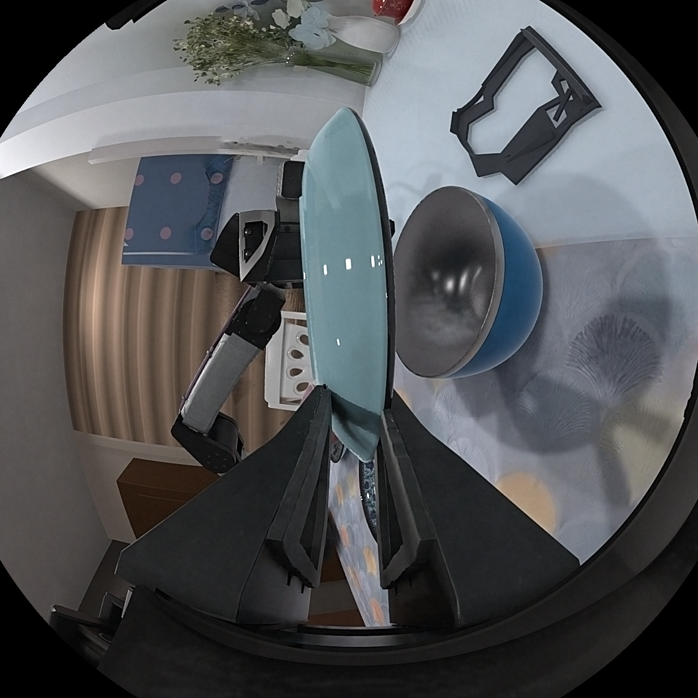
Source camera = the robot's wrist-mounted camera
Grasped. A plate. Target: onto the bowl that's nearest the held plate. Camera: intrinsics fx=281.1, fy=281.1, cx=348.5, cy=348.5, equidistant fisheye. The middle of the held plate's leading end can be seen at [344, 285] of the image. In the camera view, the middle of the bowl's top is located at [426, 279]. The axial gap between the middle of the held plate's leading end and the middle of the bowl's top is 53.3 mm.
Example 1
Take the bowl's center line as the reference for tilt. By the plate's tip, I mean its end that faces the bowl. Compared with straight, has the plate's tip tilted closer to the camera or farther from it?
Closer to the camera.

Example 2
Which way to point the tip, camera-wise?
Away from the camera.
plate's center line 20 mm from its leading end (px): [307, 288]

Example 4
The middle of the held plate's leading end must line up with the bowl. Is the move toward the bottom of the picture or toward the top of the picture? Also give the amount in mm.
up, 11 mm

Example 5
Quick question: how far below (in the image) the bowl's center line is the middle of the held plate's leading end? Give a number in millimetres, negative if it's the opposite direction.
11
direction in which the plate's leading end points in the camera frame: [0.99, -0.09, 0.13]
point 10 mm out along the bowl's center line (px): [413, 276]
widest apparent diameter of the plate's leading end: 354 px
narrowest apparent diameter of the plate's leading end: 65 px

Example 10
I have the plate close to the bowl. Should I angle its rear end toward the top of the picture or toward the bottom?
Top

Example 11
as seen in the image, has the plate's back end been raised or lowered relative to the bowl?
it's been lowered.
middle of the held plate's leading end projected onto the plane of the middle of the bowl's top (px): [429, 298]

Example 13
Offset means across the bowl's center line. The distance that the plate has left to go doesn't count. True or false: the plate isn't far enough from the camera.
True
